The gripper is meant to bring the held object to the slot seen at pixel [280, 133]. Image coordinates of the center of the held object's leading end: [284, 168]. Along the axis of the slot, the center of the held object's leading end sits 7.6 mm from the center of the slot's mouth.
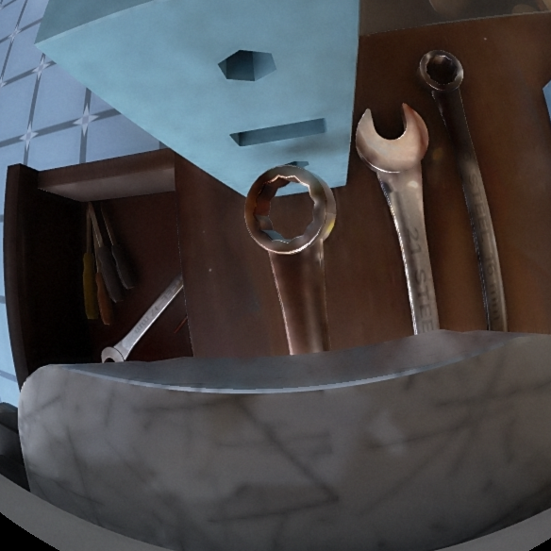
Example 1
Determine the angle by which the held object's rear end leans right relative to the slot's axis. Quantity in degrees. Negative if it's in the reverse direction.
0
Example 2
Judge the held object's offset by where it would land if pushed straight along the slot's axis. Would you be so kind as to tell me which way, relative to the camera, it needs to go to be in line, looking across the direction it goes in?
Toward the camera
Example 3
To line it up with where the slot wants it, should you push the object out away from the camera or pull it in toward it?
Pull in
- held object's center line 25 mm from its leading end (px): [293, 239]
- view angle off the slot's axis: 69°
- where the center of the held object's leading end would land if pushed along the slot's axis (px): [281, 147]
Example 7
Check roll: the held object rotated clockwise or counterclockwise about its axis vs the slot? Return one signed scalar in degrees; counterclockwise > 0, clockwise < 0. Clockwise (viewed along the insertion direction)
16
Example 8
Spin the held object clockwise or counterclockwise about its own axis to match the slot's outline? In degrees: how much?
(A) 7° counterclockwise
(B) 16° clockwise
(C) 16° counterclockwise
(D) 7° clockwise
B
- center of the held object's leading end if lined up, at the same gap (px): [282, 156]
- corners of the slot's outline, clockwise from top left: [228, 134], [326, 117], [327, 132], [239, 146]
